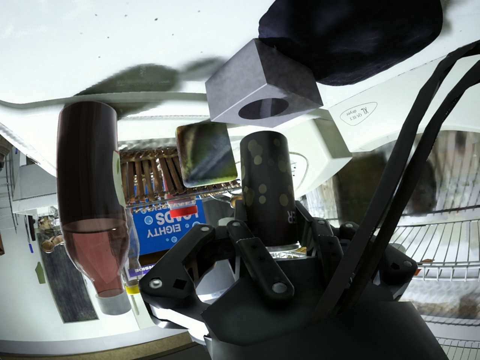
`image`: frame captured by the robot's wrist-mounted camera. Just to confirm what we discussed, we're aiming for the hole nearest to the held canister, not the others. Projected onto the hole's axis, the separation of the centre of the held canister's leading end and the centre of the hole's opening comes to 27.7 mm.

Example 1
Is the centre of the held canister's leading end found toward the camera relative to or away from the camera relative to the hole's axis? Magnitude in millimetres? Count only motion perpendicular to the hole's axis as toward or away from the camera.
Hard to tell from this view: somewhere between 8.0 mm toward and 2.0 mm away. I'd look again from closer, or from another side.

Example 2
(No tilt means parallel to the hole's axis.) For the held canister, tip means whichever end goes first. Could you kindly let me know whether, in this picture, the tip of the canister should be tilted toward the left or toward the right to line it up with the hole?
The tip should be tilted toward the left.

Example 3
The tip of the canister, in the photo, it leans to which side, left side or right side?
right

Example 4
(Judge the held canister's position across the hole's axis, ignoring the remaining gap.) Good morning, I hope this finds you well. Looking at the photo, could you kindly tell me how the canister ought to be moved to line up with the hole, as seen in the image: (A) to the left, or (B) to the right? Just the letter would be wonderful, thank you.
B

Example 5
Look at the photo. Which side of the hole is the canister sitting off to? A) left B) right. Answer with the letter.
A

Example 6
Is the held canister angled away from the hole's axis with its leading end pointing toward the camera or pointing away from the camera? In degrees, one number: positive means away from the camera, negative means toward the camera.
13

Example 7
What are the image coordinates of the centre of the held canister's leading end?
(263, 140)

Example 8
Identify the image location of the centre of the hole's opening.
(263, 109)

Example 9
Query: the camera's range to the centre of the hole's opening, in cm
19.0 cm

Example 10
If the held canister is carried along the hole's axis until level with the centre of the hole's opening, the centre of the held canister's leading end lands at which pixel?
(256, 111)
